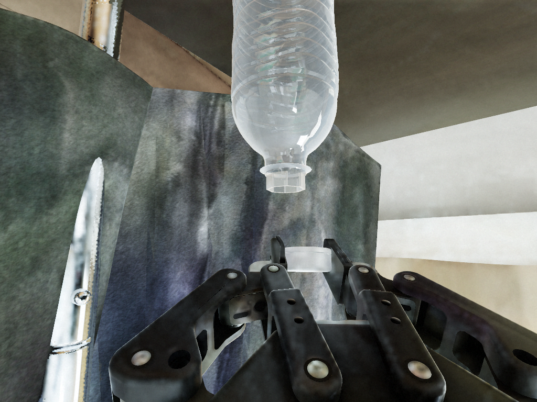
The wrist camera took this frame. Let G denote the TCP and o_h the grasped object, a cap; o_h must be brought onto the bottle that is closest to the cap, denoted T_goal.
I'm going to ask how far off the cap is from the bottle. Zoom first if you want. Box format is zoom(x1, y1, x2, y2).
zoom(210, 160, 370, 320)
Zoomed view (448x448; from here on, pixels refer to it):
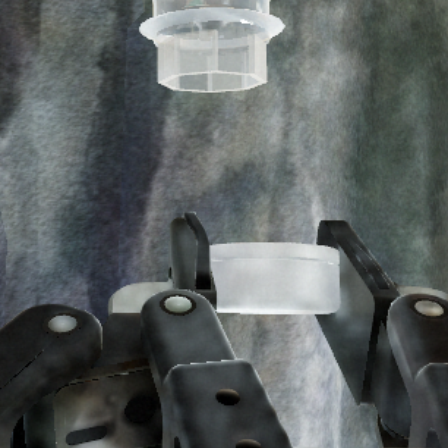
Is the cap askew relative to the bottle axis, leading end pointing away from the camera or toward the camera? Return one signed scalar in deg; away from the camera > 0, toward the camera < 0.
+7
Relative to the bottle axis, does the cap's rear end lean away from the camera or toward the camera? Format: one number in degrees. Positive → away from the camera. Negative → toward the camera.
-7
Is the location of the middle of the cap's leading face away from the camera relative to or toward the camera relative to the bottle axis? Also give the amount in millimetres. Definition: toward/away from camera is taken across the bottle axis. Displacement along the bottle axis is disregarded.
toward, 0.4 mm
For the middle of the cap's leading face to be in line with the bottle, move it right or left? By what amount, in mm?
left, 10.7 mm
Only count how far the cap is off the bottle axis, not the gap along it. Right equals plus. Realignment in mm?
-10.7 mm
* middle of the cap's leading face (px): (267, 250)
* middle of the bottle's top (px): (212, 82)
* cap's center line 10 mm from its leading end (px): (268, 300)
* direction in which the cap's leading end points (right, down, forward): [0.02, -0.96, 0.28]
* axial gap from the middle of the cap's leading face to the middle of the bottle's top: 35.5 mm
